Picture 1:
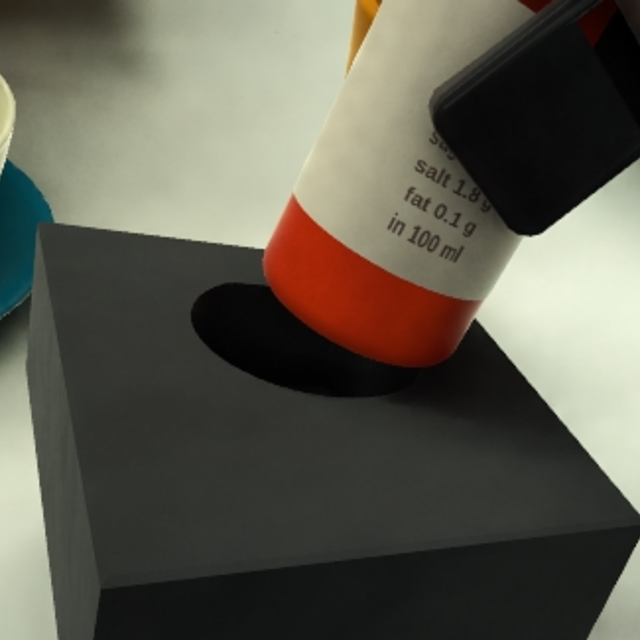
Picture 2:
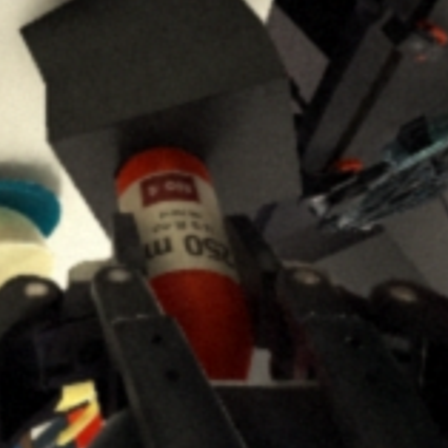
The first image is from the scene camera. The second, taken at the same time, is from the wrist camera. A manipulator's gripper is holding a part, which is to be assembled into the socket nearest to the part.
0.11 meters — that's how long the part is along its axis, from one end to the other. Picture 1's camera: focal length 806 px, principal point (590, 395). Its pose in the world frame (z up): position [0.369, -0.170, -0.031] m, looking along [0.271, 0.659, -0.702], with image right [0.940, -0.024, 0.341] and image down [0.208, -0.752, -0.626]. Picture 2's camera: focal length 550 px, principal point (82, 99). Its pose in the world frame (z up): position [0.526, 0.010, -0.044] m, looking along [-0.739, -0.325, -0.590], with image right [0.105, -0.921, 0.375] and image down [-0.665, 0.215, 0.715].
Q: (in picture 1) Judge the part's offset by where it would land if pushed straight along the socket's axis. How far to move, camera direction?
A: 1.5 mm toward the camera.
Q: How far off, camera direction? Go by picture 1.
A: 1.5 mm too far from the camera.
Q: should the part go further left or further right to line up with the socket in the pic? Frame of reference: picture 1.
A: further left
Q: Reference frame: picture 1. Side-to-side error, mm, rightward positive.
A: 5.4 mm
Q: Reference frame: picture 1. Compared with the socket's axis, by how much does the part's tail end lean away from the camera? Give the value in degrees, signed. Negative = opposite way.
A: 3.4
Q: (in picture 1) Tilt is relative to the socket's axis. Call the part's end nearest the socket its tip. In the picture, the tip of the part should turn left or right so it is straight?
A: right
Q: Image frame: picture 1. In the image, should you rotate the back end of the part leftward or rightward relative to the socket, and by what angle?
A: Leftward, 11.5°
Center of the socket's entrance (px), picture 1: (314, 334)
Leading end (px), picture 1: (355, 316)
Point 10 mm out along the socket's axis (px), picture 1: (328, 278)
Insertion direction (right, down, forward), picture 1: [-0.37, 0.82, 0.43]
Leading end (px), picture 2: (160, 179)
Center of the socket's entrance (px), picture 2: (160, 178)
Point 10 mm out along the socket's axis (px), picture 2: (164, 201)
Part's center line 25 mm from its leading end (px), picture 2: (171, 231)
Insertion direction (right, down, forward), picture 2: [-0.06, -0.71, 0.70]
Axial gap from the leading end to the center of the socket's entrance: 4.2 mm
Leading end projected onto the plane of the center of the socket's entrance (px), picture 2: (159, 169)
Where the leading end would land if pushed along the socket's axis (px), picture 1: (349, 338)
